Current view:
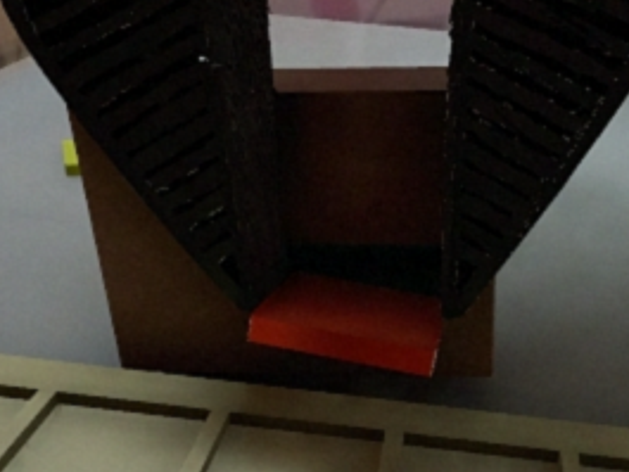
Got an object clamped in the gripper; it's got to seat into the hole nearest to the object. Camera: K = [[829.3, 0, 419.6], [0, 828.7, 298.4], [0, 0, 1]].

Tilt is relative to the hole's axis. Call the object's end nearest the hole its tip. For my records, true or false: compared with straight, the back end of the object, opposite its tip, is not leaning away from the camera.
True
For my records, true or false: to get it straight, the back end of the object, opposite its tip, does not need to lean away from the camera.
False
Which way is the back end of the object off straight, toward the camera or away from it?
Toward the camera, by 9°.
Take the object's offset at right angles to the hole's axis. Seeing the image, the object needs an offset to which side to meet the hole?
The left
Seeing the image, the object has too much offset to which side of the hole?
The right
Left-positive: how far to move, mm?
2.6 mm
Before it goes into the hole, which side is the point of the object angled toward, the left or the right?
It's angled toward the right.
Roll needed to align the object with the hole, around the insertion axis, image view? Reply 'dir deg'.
ccw 10
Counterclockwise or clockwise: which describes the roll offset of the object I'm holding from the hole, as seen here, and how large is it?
Clockwise, 10°.
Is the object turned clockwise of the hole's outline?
Yes.
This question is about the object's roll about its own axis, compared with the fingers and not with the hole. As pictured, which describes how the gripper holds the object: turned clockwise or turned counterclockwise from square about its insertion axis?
It's held turned clockwise from square.
